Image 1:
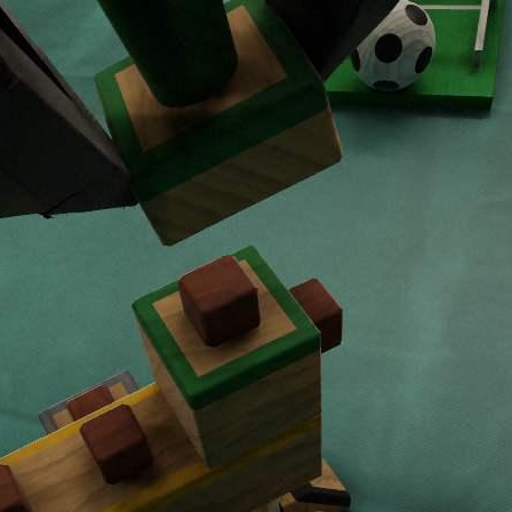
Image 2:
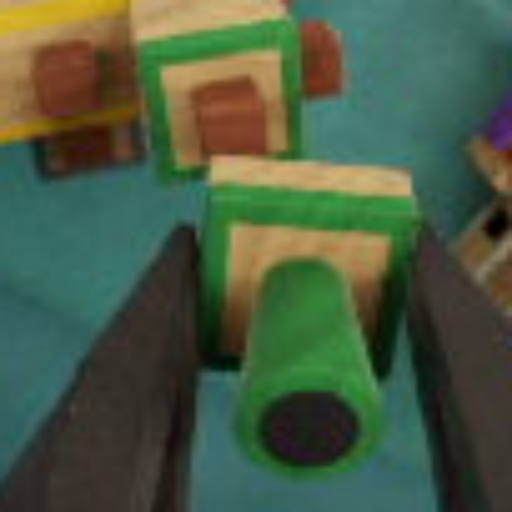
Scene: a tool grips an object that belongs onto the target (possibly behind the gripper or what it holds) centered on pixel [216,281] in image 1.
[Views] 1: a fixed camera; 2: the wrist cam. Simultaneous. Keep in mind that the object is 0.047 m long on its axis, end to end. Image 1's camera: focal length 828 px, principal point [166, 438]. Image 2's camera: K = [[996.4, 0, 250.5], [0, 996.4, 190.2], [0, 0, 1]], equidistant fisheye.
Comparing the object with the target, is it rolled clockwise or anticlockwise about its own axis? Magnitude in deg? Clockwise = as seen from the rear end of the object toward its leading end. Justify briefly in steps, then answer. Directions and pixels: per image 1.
Across its leading end, its midline runs from [145, 196] to [314, 109]
Matched to the target, that would run from [150, 205] to [306, 101]
So it's rolled about 11° clockwise
Final answer: 11 degrees clockwise
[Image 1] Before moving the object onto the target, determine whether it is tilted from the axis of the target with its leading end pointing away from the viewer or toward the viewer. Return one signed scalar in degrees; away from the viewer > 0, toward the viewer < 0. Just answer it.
-3
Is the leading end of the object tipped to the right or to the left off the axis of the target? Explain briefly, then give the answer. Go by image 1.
Leading end at [228, 153]
20 mm back along its center line: [185, 52]
If it were straight, that would be at [214, 47]
The difference has a component of 29.7 px to the left
At about 6.69 px/mm, that's 29.7 / 6.69 = 4.4 mm
Its rear end leans asin(4.4 / 20) = 13° that way, so its leading end points to the right
Final answer: Right
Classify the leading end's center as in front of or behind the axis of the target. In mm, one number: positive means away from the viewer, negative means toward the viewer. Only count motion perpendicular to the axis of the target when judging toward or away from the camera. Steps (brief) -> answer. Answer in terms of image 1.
Image 1: leading end at [228, 153], target at [216, 281]
Image 2: leading end at [299, 246], target at [235, 137]
Let g be the gap along the axis, d the offset away from image 1's camera, and s the offset to the right in image 1
s ≈ 5.6 mm
In image 1 it looks 20.6 mm out along the axis: 0.67 g + 0.75 d - 0.02 s = 20.6
In image 2 it looks 20.5 mm out along the axis: 0.51 g - 0.73 d + 0.46 s = 20.5
Solving: g = 32.8 mm, d = -1.7 mm
Final answer: -1.7
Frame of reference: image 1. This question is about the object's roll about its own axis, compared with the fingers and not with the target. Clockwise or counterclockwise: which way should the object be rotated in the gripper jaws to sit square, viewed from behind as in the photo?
Counterclockwise
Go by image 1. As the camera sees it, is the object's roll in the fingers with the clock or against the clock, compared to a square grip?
with the clock
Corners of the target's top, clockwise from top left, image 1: [175, 274], [229, 249], [258, 288], [203, 315]
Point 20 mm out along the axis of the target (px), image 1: [204, 209]
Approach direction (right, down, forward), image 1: [0.16, 0.51, 0.85]
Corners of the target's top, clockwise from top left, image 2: [198, 113], [265, 102], [271, 159], [206, 171]
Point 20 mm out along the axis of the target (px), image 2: [255, 192]
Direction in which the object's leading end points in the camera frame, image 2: [0.02, -0.44, 0.90]
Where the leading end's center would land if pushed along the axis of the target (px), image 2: [261, 148]
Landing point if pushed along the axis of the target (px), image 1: [244, 282]
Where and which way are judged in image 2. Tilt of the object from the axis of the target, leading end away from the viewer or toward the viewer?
Away
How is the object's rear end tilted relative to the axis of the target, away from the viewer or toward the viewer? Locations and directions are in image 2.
Toward
